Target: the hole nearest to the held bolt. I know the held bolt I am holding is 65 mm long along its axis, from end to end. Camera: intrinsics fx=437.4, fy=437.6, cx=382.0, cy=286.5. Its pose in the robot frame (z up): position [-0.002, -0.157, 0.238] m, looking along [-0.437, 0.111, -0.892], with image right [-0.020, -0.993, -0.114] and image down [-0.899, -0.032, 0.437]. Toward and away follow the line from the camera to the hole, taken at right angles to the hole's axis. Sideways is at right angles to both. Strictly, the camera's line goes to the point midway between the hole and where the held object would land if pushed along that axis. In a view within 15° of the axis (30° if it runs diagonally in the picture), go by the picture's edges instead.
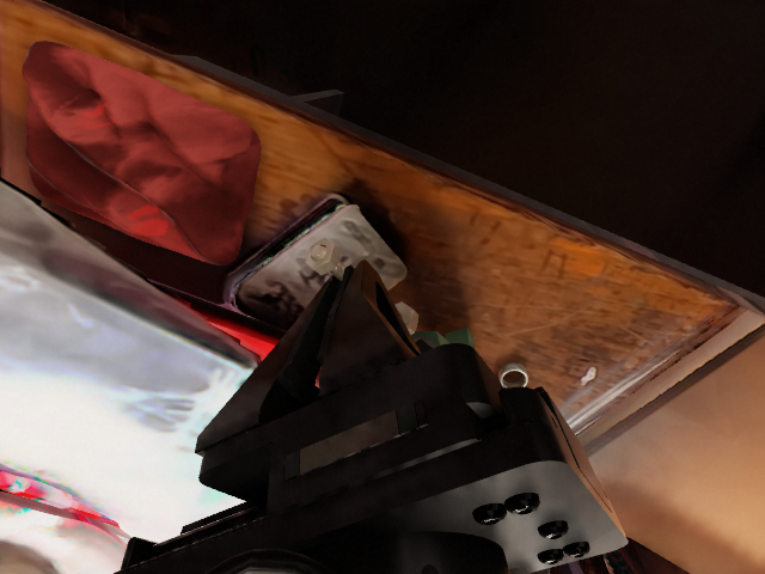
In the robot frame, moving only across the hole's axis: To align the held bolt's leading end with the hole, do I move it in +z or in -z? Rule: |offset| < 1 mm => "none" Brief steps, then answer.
Move down in the image ≈ 8.1 mm, along [-0.67, 0.58, 0.46]
Move away from the camera ≈ 0.6 mm, along [0.01, 0.63, -0.78]
z: 8.1 × 0.46 + 0.6 × -0.78 = 3.3 mm
Answer: +z

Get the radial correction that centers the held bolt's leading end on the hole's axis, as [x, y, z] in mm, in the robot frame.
[-5.4, 5.2, 3.3]

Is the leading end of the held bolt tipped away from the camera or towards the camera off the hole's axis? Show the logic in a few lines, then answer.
If it were straight, the held bolt would be seen about 44° from end-on
It's seen about 36° from end-on
Its rear end leans 44 - 36 = 8° towards the camera, so its leading end points away from the camera
Answer: away

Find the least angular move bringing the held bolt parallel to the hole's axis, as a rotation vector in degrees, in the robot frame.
[-5, 4, 4]

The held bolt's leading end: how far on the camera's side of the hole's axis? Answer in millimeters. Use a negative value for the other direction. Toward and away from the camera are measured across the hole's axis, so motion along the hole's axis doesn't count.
+0.6
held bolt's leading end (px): (403, 323)
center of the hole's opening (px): (416, 356)
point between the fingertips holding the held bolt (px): (353, 278)
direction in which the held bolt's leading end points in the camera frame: [0.49, 0.44, 0.75]
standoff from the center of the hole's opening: 21.9 mm
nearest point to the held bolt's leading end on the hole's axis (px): (391, 337)
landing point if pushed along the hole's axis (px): (427, 343)
